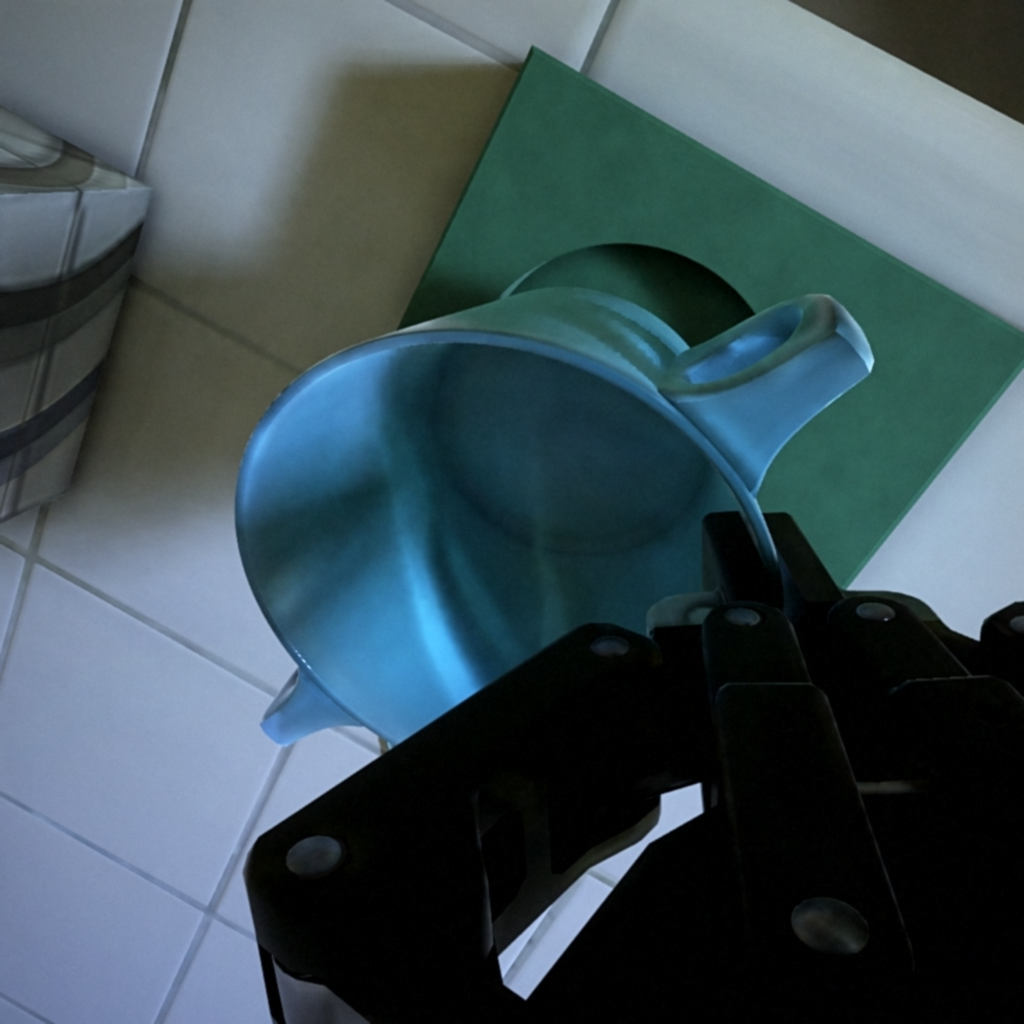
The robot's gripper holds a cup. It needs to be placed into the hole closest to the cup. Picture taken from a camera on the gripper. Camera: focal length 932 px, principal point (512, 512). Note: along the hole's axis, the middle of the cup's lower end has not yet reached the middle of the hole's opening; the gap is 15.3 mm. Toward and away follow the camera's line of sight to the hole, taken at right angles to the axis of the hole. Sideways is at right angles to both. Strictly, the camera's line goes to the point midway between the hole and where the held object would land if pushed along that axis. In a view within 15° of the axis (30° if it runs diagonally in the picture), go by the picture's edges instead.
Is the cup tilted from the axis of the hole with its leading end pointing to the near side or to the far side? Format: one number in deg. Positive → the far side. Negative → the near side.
-13
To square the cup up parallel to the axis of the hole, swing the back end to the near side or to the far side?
Near side
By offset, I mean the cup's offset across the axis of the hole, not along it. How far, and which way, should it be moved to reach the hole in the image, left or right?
7 mm right
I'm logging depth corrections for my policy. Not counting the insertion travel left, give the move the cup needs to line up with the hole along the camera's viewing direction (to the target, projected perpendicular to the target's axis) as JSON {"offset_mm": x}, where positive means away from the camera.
{"offset_mm": -4}
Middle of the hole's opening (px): (615, 408)
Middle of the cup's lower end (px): (572, 423)
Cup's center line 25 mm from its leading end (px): (546, 479)
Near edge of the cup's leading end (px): (641, 303)
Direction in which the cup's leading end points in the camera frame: [0.27, -0.54, 0.80]
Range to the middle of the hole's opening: 22.9 cm
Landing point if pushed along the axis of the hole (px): (582, 408)
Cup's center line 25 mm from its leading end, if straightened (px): (552, 454)
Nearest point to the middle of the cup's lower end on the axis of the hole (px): (607, 424)
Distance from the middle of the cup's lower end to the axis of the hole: 8 mm
